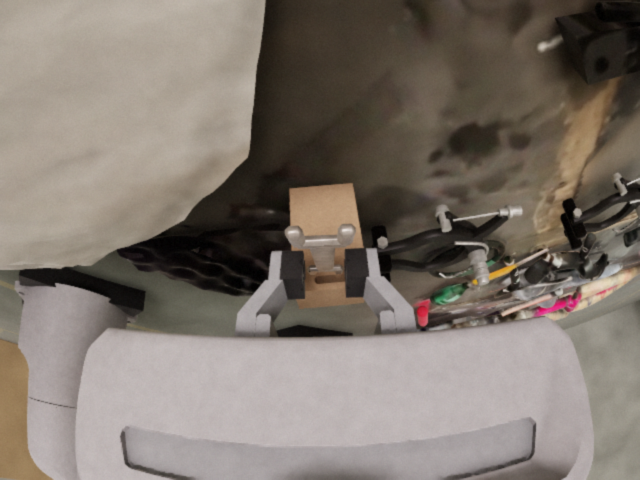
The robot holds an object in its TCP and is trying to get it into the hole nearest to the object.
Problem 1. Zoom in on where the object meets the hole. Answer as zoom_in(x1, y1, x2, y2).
zoom_in(260, 170, 390, 300)
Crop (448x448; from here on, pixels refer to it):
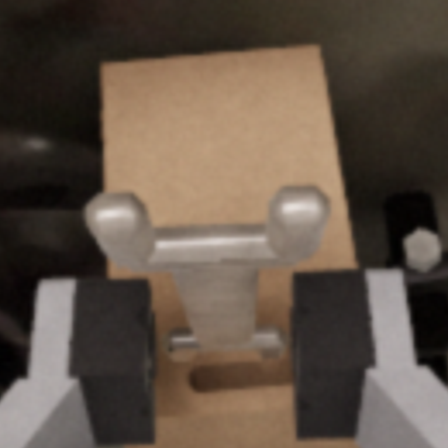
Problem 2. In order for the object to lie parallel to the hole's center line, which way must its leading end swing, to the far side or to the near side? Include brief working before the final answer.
If it were straight, the object would be seen about 22° from end-on
It's seen about 7° from end-on
Its rear end leans 22 - 7 = 15° to the near side, so its leading end points to the far side
Answer: near side
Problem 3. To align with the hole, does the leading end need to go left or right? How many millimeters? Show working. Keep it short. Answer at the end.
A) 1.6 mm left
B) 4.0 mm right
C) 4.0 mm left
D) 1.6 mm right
Leading end at x=226, y=350, hole at x=250, y=374
Gap along the axis ≈ 1.1 mm
Pushed straight in, it lands at x=226, y=352
Its miss has a component of 23.5 px left
Scale that way ≈ 5.87 px/mm
Offset = 23.5 / 5.87 = 4.0 mm
Answer: B
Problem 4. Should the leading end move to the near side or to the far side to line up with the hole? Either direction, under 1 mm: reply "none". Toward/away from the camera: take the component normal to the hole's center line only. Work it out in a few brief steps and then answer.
Leading end at x=226, y=350, hole at x=250, y=374
Gap along the axis ≈ 1.1 mm
Pushed straight in, it lands at x=226, y=352
Its miss has a component of 22.5 px to the far side
Scale that way ≈ 5.46 px/mm
Offset = 22.5 / 5.46 = 4.1 mm
Answer: near side
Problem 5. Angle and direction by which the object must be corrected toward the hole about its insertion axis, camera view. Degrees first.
4° counterclockwise
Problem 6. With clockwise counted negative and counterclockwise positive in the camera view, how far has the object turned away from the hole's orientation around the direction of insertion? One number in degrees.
-4°
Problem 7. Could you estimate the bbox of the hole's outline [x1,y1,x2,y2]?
[187, 355, 314, 393]
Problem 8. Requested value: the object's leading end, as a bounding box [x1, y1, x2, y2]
[167, 338, 285, 362]
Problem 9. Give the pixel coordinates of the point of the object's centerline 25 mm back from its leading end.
x=223, y=331
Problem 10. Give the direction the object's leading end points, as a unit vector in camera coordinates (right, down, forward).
[0.03, 0.21, 0.98]
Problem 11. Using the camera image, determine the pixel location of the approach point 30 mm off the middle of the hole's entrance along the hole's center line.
x=250, y=301
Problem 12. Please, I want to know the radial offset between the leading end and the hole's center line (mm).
5.8 mm
